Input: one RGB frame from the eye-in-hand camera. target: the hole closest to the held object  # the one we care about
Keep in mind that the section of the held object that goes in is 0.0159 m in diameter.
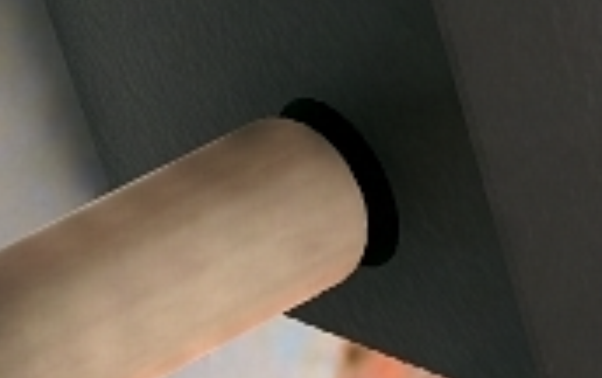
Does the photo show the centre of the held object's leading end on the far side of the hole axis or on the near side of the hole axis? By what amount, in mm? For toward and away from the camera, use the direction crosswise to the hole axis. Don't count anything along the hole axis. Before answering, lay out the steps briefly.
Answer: Leading end at (329, 183), hole at (334, 183)
Gap along the axis ≈ 2.3 mm
Pushed straight in, it lands at (349, 173)
Its miss has a component of 17.7 px to the near side
Scale that way ≈ 5.51 px/mm
Offset = 17.7 / 5.51 = 3.2 mm
Answer: Near side, 3.2 mm
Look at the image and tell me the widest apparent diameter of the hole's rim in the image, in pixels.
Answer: 188 px
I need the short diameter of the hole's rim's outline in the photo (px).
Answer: 93 px
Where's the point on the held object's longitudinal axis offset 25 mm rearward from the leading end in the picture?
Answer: (99, 303)
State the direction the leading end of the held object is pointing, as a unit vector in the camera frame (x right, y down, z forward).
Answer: [0.85, -0.37, 0.38]
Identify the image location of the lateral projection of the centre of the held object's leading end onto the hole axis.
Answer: (315, 193)
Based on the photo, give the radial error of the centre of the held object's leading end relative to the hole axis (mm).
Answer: 3.2 mm
